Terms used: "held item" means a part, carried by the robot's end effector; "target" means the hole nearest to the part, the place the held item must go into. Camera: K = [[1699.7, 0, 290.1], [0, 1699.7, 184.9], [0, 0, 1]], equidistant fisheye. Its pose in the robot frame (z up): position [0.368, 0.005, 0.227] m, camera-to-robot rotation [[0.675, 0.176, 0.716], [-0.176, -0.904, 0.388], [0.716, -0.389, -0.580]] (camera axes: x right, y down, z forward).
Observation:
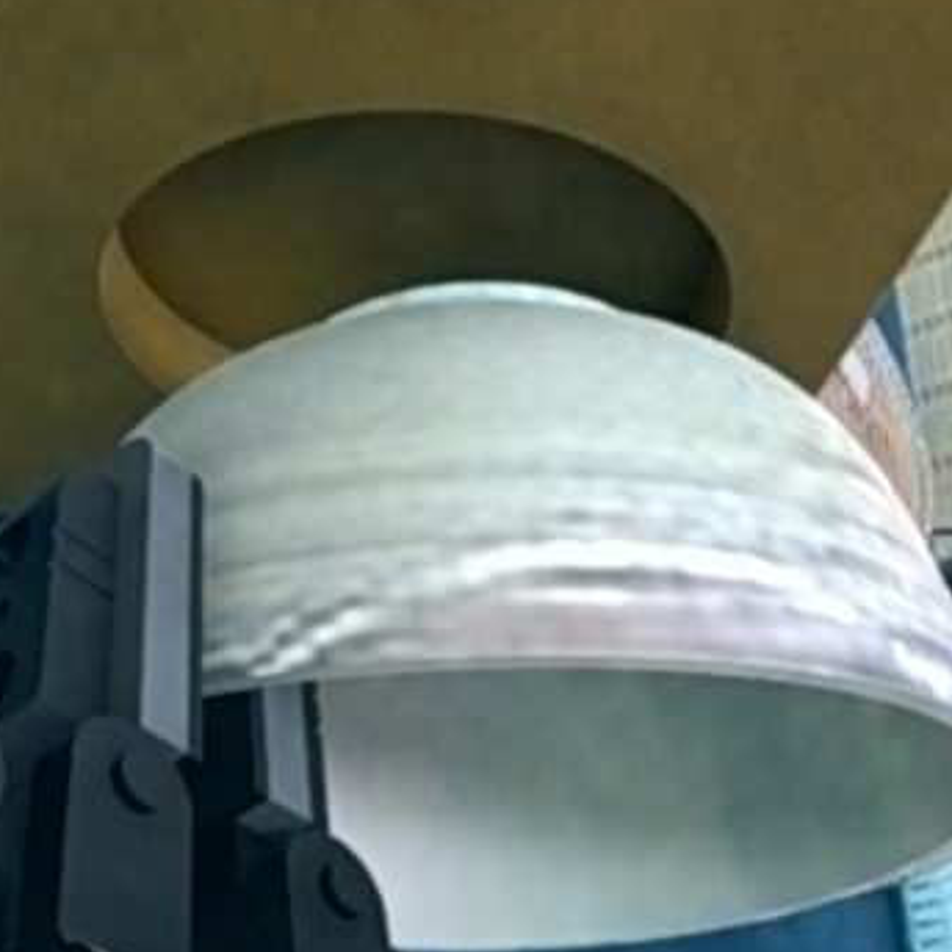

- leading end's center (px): (475, 392)
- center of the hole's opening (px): (414, 318)
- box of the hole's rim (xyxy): [99, 109, 730, 471]
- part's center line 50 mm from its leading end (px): (482, 764)
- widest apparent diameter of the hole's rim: 633 px
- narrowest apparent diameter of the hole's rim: 359 px
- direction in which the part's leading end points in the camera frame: [0.04, -0.79, 0.61]
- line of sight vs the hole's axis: 56.1 deg
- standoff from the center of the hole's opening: 12.2 mm
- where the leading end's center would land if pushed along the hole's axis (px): (476, 314)
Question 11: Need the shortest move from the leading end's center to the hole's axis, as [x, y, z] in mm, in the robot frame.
[-4.1, 1.6, -7.1]
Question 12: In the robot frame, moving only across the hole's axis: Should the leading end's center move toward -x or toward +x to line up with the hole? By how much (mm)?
-x, 4.1 mm
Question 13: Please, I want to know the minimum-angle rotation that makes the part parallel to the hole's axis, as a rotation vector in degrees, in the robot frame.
[1, 0, -2]
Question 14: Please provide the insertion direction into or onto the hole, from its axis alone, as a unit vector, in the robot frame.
[0.35, 0.94, 0.00]
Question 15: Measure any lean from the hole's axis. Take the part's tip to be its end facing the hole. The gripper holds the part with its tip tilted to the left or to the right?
The tip is tilted to the left.
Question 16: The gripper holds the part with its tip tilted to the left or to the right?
The tip is tilted to the left.
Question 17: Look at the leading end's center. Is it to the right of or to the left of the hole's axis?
right
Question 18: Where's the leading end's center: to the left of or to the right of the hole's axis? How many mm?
right, 8.2 mm
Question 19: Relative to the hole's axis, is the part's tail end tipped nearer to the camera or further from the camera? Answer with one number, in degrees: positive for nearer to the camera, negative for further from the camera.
-0.7
